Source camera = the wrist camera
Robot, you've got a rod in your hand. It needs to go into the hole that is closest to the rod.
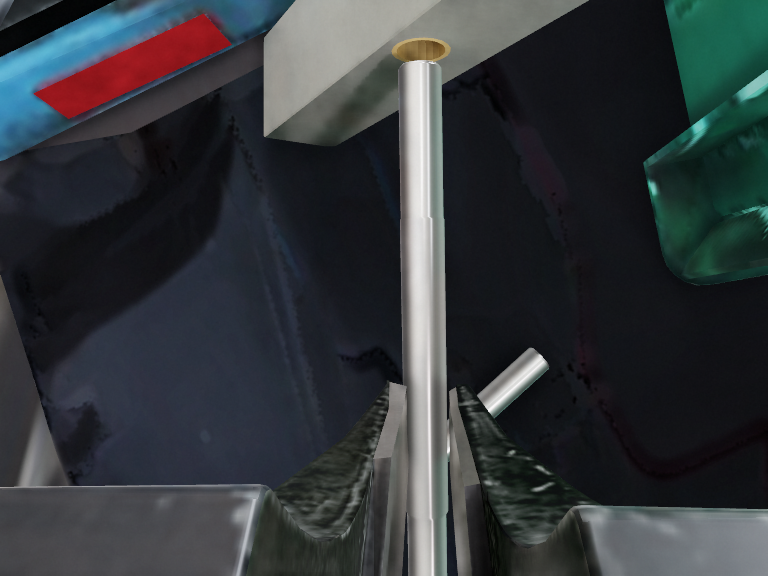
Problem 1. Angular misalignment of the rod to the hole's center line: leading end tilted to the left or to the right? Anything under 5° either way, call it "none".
none
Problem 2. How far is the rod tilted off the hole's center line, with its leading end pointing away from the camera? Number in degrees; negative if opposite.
-7.0
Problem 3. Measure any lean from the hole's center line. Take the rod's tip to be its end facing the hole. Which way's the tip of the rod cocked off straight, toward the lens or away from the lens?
Toward
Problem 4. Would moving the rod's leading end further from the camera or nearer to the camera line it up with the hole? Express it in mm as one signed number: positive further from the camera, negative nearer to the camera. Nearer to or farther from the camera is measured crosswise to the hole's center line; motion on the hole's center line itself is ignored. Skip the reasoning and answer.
3
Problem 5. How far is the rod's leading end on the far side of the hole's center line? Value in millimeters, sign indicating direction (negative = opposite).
-3
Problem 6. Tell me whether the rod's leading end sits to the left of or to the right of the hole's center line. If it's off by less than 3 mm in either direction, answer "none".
none
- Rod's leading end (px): (419, 65)
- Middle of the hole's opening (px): (421, 51)
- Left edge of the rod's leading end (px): (397, 66)
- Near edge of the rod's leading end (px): (419, 58)
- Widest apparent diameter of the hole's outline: 48 px
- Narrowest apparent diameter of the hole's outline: 21 px
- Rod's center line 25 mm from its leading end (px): (421, 175)
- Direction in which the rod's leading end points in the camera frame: [-0.02, -1.00, -0.06]
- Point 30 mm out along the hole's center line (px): (422, 177)
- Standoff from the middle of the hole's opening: 5 mm
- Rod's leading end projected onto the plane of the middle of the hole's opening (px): (419, 44)
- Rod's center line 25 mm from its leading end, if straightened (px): (421, 173)
